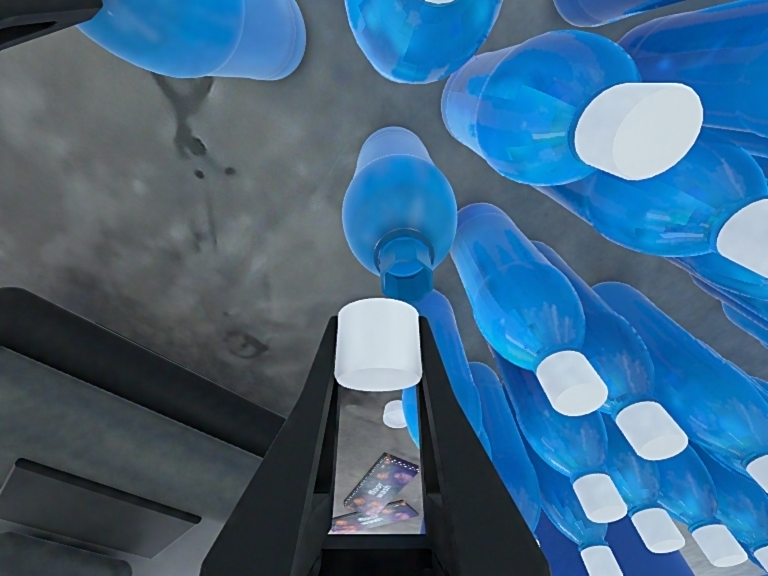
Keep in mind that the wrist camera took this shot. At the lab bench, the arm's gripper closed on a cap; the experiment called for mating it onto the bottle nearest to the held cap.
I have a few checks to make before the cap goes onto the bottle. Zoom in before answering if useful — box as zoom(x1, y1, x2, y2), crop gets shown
zoom(280, 230, 460, 410)
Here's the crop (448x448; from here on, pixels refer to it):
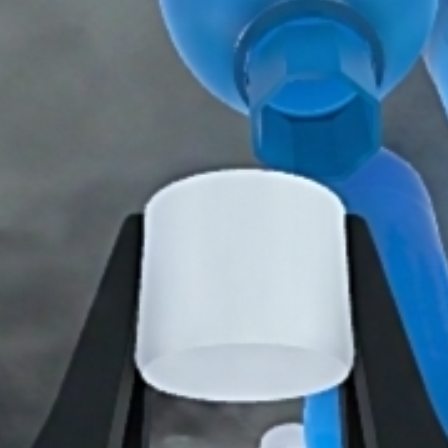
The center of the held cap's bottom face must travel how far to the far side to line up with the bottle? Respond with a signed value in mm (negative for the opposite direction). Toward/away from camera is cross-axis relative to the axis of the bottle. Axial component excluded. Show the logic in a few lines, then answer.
Leading end at [244, 219], bottle at [316, 130]
Gap along the axis ≈ 27.3 mm
Pushed straight on, it lands at [246, 128]
Its miss has a component of 5.2 px to the near side
Scale that way ≈ 4.69 px/mm
Offset = 5.2 / 4.69 = 1.1 mm
Answer: 1.1
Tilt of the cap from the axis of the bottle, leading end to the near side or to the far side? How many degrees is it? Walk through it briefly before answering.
If it were straight, the cap would be seen about 37° from end-on
It's seen about 64° from end-on
Its tail end leans 64 - 37 = 27° to the far side, so its leading end points to the near side
Answer: Near side, 27°
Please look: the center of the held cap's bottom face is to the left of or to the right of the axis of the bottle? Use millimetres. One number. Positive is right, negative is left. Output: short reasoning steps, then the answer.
Leading end at [244, 219], bottle at [316, 130]
Gap along the axis ≈ 27.3 mm
Pushed straight on, it lands at [246, 128]
Its miss has a component of 69.0 px left
Scale that way ≈ 5.48 px/mm
Offset = 69.0 / 5.48 = 12.6 mm
Answer: -12.6
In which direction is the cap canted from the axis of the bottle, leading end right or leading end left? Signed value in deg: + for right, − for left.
1
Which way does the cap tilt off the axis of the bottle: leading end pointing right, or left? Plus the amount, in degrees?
Right, 1°
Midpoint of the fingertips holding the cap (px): [245, 225]
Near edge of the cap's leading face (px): [236, 169]
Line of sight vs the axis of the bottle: 31°
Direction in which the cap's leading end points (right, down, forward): [-0.01, -0.85, 0.52]
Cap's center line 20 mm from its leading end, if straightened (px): [242, 311]
